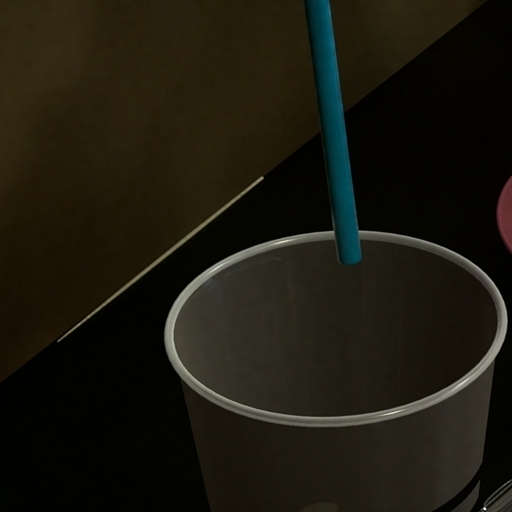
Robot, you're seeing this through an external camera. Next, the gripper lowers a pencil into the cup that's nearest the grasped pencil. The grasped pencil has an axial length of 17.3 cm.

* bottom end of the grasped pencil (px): [350, 261]
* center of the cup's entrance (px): [334, 318]
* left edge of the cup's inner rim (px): [170, 328]
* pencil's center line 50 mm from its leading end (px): [328, 96]
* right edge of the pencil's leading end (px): [362, 260]
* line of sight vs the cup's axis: 57°
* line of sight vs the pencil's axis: 64°
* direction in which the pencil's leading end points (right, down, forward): [0.14, 0.89, 0.43]
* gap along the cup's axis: 17 mm
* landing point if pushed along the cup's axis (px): [353, 313]
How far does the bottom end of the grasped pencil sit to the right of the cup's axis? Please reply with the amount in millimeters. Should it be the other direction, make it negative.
5
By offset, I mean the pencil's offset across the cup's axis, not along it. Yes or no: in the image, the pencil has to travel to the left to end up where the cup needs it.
Yes
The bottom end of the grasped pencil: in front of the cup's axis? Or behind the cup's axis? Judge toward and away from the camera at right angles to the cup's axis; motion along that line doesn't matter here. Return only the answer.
behind
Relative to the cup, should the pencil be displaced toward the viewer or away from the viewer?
Toward the viewer
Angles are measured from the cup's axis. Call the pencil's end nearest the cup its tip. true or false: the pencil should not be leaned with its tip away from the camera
false
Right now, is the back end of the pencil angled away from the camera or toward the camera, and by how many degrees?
Away from the camera, 6 degrees
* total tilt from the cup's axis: 7°
